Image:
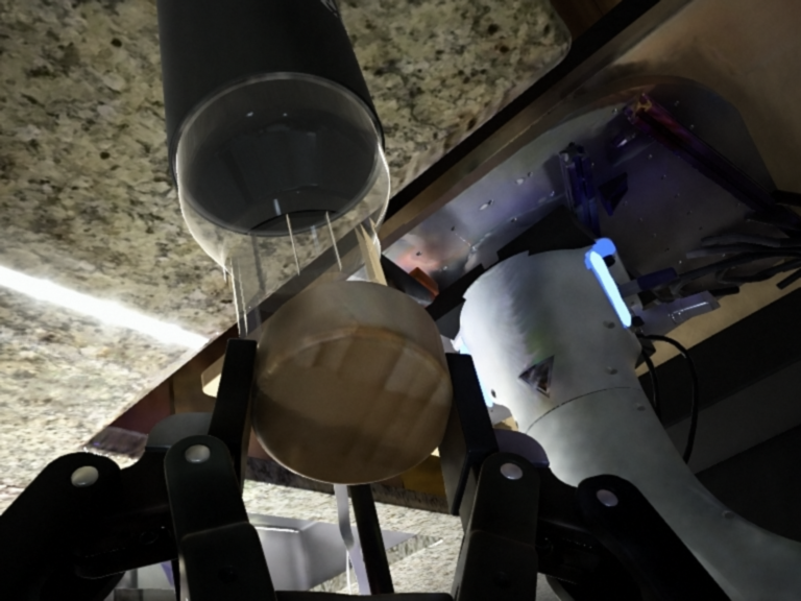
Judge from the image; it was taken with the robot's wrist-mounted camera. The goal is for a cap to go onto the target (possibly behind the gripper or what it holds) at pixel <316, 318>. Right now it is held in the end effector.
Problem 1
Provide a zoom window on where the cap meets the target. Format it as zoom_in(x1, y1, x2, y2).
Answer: zoom_in(180, 150, 520, 490)
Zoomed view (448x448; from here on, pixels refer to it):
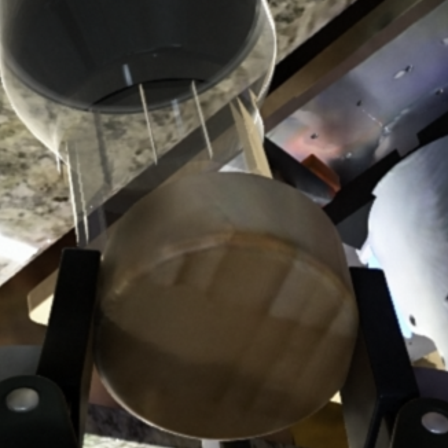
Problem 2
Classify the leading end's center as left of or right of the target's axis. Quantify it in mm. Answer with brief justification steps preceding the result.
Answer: Leading end at [225, 273], target at [178, 221]
Gap along the axis ≈ 15.3 mm
Pushed straight on, it lands at [210, 214]
Its miss has a component of 32.4 px right
Scale that way ≈ 4.71 px/mm
Offset = 32.4 / 4.71 = 6.9 mm
Answer: right, 6.9 mm
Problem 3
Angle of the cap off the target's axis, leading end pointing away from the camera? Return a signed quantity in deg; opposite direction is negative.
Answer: 22
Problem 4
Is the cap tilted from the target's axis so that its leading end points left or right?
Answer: right
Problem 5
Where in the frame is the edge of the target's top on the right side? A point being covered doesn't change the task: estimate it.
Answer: [277, 197]
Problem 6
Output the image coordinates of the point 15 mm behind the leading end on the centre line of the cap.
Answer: [226, 322]
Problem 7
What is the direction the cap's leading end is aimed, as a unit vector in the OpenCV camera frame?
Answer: [-0.08, -0.54, 0.84]
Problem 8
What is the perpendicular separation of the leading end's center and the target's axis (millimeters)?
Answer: 6.9 mm
